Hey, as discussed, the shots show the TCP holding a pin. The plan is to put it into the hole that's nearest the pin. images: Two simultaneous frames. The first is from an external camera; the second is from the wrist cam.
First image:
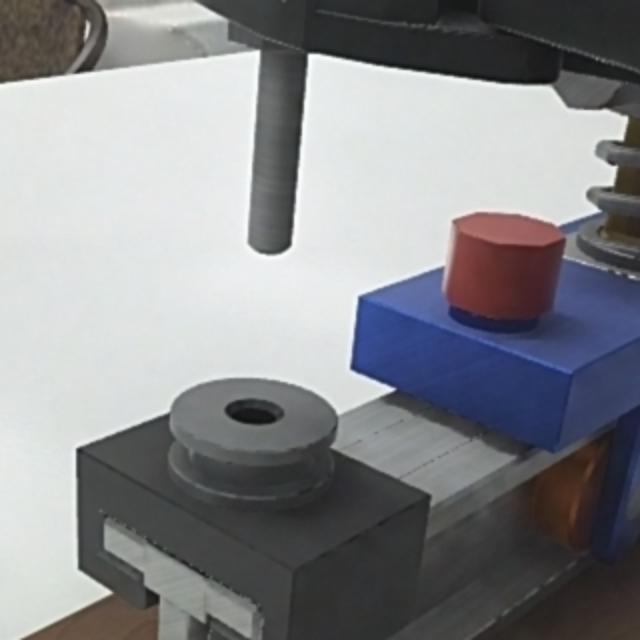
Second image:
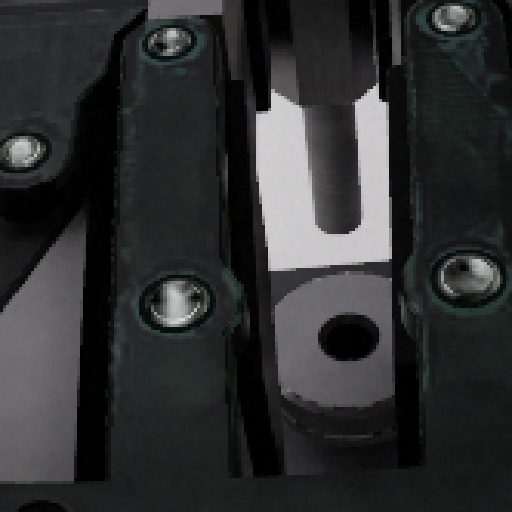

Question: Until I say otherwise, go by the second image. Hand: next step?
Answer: It's lined up and straight, so slide it straight in.
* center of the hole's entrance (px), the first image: x=254, y=411
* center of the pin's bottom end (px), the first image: x=268, y=250
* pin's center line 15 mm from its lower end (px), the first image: x=277, y=135
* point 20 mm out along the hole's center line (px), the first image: x=263, y=277
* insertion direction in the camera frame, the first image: [-0.05, 0.87, 0.49]
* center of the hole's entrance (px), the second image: x=349, y=337
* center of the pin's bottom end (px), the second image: x=338, y=222
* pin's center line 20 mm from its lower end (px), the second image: x=328, y=104
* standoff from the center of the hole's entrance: 24 mm
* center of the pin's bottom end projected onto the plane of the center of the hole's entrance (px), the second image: x=349, y=339
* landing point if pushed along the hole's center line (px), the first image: x=257, y=412
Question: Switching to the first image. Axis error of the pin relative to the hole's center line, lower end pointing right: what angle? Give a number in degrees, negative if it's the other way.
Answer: 0
